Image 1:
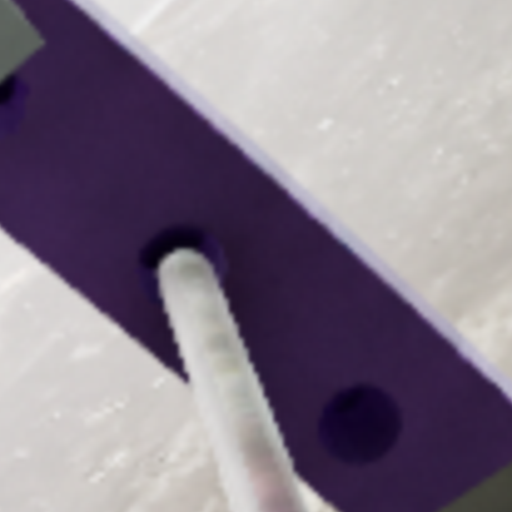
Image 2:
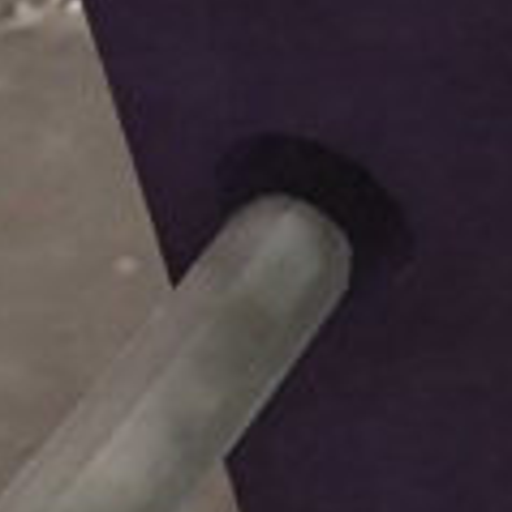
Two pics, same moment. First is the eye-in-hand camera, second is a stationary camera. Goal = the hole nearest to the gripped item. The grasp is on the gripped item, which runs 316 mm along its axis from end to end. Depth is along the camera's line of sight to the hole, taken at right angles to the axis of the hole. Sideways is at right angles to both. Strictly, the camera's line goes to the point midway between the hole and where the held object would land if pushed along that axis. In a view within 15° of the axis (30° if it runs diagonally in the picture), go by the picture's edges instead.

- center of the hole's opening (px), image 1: (181, 269)
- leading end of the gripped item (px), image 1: (182, 268)
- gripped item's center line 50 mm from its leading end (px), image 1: (247, 427)
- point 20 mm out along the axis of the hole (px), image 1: (203, 315)
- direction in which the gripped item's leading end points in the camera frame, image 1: [-0.09, -0.49, 0.86]
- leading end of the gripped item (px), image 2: (308, 225)
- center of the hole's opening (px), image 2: (311, 219)
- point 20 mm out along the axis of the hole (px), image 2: (115, 485)
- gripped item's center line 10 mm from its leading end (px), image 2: (213, 356)
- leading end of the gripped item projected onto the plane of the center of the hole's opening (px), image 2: (313, 217)
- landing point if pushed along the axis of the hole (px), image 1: (181, 267)
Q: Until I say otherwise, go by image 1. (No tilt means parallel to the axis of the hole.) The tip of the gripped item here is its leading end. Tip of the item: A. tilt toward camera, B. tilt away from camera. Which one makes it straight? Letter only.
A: B
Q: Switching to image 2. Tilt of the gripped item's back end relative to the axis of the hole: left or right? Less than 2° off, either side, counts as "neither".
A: neither
